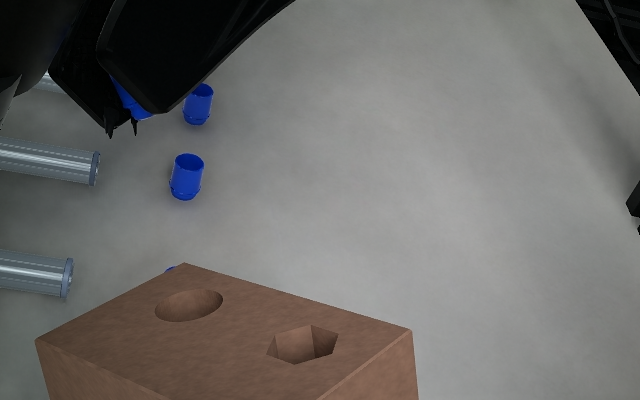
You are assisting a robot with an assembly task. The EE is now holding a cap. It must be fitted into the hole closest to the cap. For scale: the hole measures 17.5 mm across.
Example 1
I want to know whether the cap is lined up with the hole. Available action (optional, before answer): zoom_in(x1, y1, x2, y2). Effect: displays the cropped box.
zoom_in(20, 60, 330, 370)
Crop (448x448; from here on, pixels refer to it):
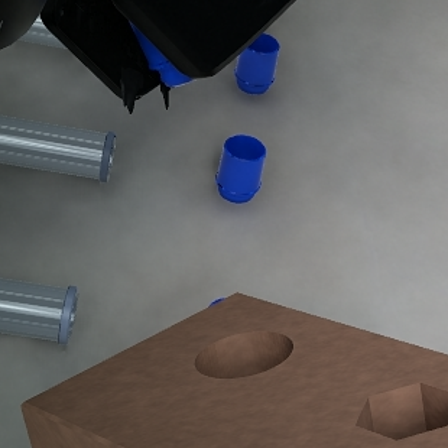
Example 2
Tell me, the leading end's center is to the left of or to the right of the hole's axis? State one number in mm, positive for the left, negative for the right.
-0.9
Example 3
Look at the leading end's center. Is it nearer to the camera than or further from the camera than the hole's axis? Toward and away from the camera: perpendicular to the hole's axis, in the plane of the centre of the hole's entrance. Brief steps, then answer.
Leading end at [195, 75], hole at [244, 354]
Gap along the axis ≈ 48.8 mm
Pushed straight in, it lands at [245, 333]
Its miss has a component of 20.2 px further from the camera
Scale that way ≈ 2.39 px/mm
Offset = 20.2 / 2.39 = 8.5 mm
Answer: further
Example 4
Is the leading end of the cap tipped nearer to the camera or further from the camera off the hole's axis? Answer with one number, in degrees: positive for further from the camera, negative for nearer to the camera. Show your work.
If it were straight, the cap would be seen about 77° from end-on
It's seen about 81° from end-on
Its rear end leans 81 - 77 = 4° further from the camera, so its leading end points nearer to the camera
Answer: -4
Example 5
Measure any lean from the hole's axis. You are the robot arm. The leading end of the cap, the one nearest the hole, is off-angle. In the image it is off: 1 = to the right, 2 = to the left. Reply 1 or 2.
1
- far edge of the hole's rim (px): [240, 333]
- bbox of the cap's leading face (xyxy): [165, 61, 224, 89]
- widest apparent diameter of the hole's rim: 100 px
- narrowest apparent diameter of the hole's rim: 43 px
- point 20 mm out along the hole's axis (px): [223, 250]
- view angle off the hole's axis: 64 deg
